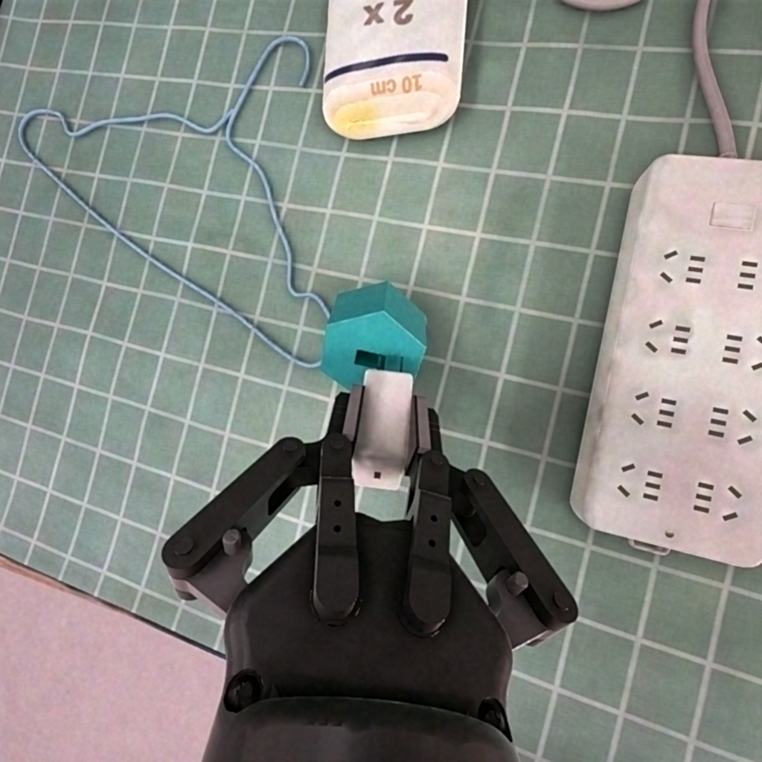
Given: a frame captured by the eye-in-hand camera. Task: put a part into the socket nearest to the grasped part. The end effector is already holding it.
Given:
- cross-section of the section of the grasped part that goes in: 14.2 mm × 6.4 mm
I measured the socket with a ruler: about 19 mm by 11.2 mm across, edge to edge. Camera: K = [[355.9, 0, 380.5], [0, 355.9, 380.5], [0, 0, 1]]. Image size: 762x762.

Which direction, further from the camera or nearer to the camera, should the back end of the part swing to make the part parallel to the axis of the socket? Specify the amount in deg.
14° nearer
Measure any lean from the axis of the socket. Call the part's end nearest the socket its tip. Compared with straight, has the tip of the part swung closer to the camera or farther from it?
closer
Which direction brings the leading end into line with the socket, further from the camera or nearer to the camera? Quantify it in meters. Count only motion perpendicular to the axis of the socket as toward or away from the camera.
0.0048 m further
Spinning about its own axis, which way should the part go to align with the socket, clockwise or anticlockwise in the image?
It should go clockwise.
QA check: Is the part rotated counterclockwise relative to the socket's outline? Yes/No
Yes
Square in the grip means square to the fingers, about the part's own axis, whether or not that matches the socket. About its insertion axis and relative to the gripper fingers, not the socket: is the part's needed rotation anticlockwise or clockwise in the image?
clockwise
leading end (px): [390, 358]
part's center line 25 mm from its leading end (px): [386, 393]
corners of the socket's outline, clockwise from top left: [357, 349], [388, 356], [384, 370], [353, 363]
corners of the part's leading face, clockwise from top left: [379, 353], [403, 356], [402, 362], [378, 360]
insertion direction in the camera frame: [0.07, -0.64, 0.77]
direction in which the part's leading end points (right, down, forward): [0.10, -0.81, 0.58]
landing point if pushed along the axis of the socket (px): [391, 356]
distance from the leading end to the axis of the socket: 0.0124 m
